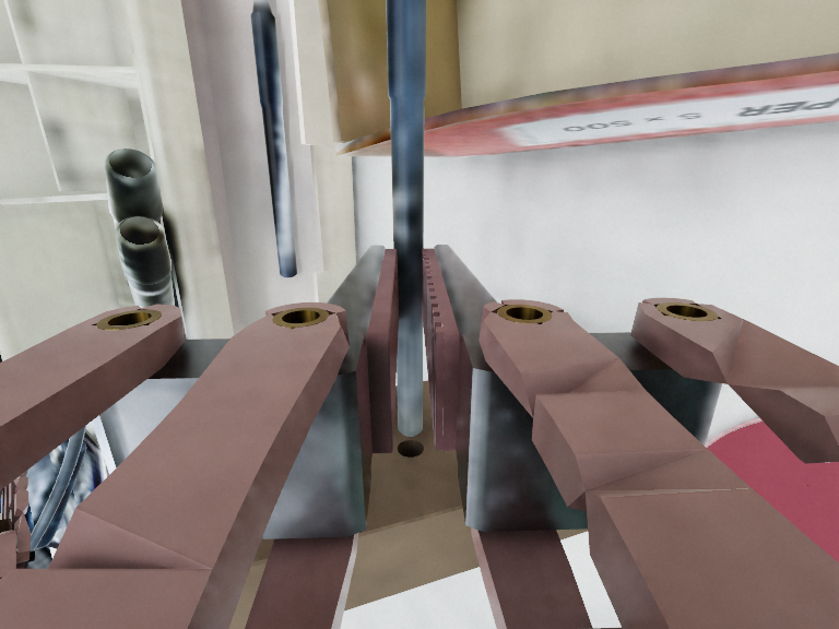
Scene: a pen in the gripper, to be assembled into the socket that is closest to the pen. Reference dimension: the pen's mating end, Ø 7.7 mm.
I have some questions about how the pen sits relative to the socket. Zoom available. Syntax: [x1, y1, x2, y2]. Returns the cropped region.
[320, 330, 470, 480]
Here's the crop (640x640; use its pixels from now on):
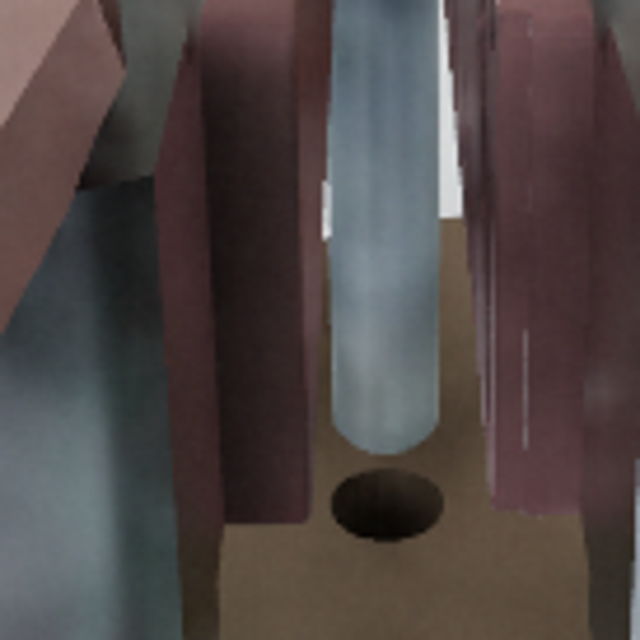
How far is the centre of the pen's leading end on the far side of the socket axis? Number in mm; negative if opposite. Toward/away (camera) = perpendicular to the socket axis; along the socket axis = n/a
2.5
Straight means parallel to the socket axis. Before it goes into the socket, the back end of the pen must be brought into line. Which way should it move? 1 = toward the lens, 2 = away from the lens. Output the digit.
2
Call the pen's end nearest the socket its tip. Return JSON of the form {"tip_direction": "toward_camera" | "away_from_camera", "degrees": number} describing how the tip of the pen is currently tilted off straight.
{"tip_direction": "away_from_camera", "degrees": 4}
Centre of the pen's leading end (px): (386, 426)
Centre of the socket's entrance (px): (387, 503)
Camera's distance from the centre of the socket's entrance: 14.1 cm
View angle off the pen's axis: 50°
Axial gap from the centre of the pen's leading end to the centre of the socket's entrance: 5.0 mm
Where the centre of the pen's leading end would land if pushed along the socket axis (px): (386, 482)
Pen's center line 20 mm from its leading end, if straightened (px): (387, 187)
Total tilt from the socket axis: 4°
